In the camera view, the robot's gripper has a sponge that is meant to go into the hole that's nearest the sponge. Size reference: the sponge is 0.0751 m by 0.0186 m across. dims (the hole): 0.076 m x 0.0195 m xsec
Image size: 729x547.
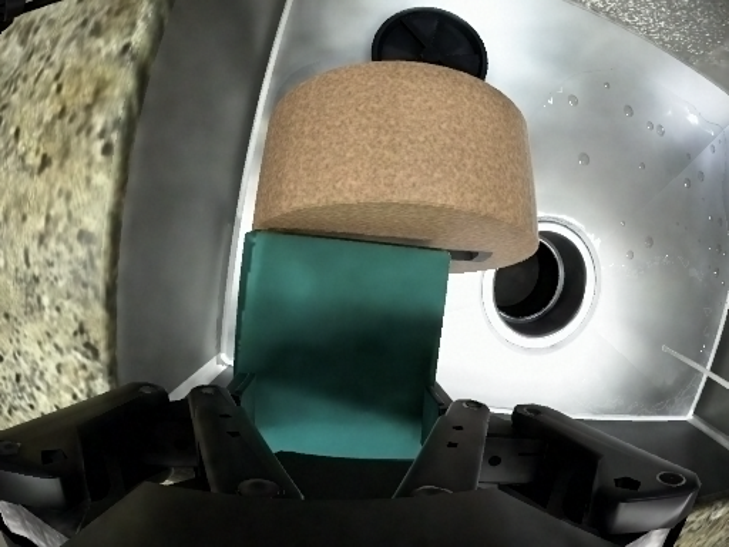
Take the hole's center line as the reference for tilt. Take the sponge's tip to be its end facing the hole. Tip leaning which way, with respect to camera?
Toward the camera.

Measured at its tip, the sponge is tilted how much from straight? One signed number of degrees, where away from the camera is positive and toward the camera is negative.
-9°

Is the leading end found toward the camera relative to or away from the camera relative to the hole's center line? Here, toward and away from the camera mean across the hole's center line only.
Toward

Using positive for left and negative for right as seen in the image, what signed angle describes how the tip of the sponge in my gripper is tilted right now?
-3°

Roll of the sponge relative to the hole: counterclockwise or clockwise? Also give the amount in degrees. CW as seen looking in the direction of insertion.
Clockwise, 1 degree
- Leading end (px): [350, 238]
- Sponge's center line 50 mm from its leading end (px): [336, 371]
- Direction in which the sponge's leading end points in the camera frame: [0.10, -0.99, 0.01]
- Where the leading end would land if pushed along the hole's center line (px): [350, 231]
